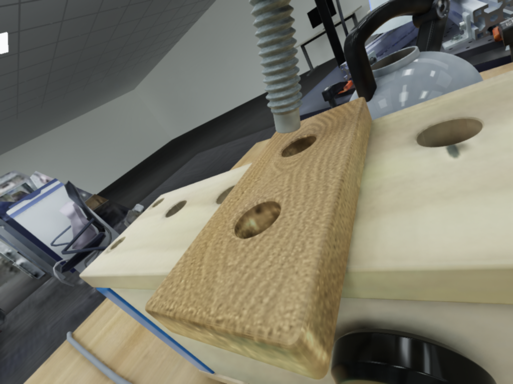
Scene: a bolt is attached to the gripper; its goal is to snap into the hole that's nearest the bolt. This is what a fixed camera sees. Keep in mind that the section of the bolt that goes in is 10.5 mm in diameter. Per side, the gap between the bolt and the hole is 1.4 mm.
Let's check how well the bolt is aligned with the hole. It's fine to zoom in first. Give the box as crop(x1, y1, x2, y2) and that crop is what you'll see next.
crop(190, 0, 380, 190)
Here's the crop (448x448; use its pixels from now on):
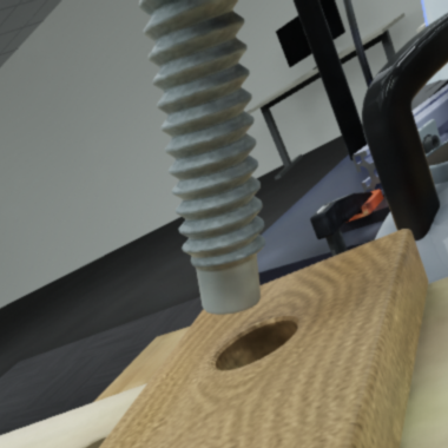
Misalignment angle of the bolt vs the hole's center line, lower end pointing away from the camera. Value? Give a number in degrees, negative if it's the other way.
6
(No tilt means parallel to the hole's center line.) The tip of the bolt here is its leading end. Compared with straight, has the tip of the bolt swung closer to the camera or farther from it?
farther
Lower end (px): (231, 304)
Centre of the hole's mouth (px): (254, 342)
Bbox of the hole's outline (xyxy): [213, 317, 296, 368]
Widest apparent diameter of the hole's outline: 92 px
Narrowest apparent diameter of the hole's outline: 30 px
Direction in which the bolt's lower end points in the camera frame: [0.20, 0.81, 0.54]
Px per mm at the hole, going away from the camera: 2.3
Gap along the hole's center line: 6.7 mm
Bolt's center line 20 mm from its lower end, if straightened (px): (163, 169)
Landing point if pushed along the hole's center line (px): (251, 343)
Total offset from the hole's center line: 0.4 mm
